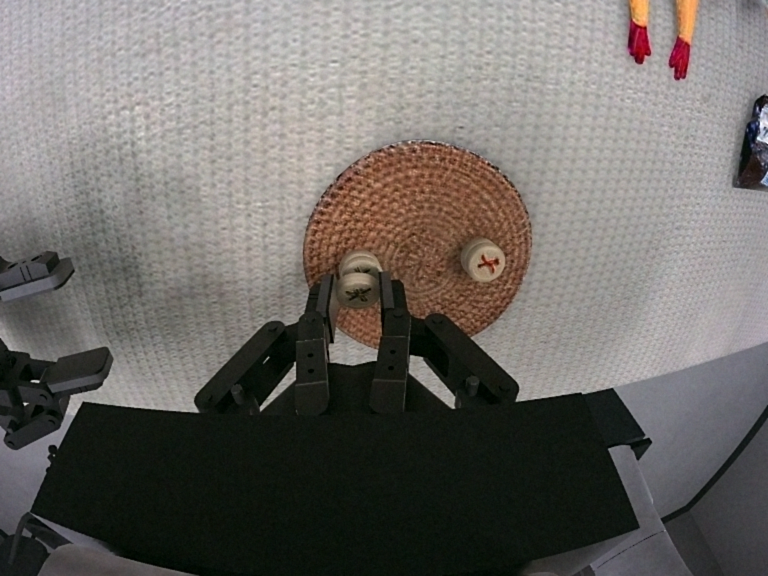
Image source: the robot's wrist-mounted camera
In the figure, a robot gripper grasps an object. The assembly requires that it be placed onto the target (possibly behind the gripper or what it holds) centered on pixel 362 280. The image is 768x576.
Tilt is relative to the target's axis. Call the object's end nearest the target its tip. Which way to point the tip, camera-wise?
Away from the camera.
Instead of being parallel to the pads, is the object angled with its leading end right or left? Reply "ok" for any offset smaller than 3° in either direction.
ok
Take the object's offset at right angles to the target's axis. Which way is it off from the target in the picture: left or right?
Left
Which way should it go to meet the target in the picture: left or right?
Right
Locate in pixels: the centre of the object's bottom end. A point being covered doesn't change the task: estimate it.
(357, 285)
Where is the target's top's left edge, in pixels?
(341, 282)
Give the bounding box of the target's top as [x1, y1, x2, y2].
[341, 261, 383, 297]
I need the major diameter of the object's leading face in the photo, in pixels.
43
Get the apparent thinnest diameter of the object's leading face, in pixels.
27
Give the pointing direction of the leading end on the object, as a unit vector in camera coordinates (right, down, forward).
[-0.05, -0.78, 0.62]
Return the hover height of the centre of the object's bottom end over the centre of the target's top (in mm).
7.1
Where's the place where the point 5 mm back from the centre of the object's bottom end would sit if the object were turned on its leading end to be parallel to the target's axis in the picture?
(358, 289)
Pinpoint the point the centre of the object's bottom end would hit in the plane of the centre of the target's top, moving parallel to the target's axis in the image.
(357, 279)
